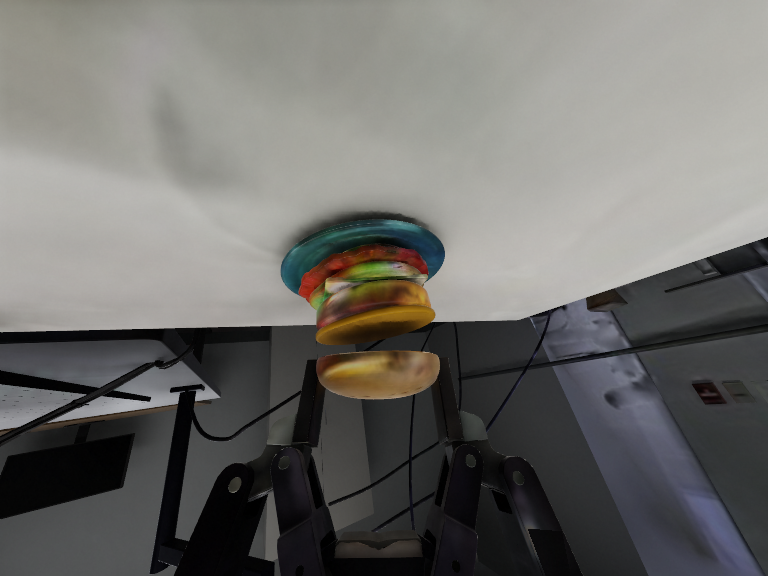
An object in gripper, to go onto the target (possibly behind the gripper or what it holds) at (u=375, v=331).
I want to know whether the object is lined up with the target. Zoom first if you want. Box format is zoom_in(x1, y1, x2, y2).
zoom_in(240, 290, 440, 490)
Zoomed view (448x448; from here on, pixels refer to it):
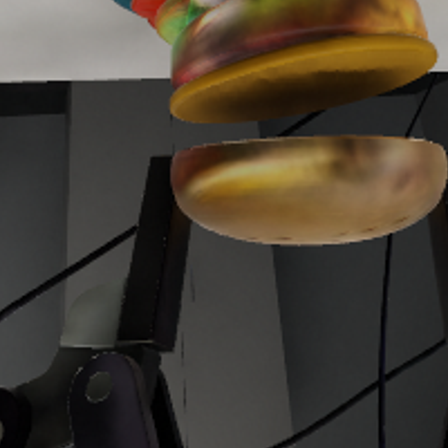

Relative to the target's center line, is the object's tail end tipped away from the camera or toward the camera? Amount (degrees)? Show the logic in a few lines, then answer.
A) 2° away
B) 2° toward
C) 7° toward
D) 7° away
If it were straight, the object would be seen about 83° from end-on
It's seen about 85° from end-on
Its tail end leans 85 - 83 = 2° away from the camera, so its leading end points toward the camera
Final answer: A

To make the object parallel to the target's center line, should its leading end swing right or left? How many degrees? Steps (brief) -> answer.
Leading end at x=310, y=149
20 mm back along its center line: x=312, y=235
If it were straight, that would be at x=323, y=234
The difference has a component of 11.3 px left
At about 4.15 px/mm, that's 11.3 / 4.15 = 2.7 mm
Its tail end leans asin(2.7 / 20) = 8° that way, so its leading end points right
Final answer: Left, 8°
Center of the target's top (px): x=303, y=93
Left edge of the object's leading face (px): x=176, y=153
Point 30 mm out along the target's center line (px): x=321, y=217
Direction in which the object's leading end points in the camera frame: [-0.03, -0.93, 0.37]
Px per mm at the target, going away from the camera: 0.8

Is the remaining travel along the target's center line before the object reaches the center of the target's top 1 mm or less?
No
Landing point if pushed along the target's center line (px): x=302, y=97
